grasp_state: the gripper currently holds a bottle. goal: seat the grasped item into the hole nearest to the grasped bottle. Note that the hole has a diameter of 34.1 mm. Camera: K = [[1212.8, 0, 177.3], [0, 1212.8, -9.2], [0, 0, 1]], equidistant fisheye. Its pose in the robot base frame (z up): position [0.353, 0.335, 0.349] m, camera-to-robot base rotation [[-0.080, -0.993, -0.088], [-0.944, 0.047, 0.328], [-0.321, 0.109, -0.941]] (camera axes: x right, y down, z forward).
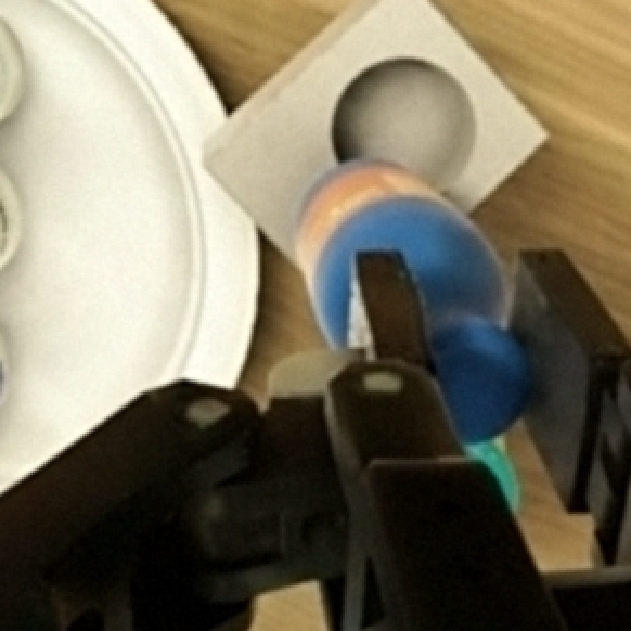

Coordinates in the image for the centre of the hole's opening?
[404, 131]
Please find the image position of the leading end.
[368, 231]
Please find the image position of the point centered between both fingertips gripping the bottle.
[451, 312]
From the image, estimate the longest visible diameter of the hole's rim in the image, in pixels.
148
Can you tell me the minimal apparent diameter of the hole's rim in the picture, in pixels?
145
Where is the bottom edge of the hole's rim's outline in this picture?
[402, 204]
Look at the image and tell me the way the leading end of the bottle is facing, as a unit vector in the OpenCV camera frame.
[0.03, 0.00, 1.00]
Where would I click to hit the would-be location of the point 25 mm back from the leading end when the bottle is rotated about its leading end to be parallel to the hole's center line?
[384, 258]
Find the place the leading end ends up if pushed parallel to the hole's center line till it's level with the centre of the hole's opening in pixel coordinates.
[360, 218]
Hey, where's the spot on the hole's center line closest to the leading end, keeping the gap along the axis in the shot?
[415, 139]
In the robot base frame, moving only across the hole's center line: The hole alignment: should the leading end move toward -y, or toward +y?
-y
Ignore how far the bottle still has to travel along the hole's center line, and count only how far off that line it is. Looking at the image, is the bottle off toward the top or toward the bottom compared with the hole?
It's off toward the bottom of the image.
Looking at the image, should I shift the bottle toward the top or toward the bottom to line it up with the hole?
Shift it toward the top of the image.
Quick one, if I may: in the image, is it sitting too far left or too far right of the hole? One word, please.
left
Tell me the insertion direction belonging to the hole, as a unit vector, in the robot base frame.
[-0.08, 0.30, -0.95]
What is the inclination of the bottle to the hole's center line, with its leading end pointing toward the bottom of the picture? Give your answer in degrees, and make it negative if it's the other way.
1
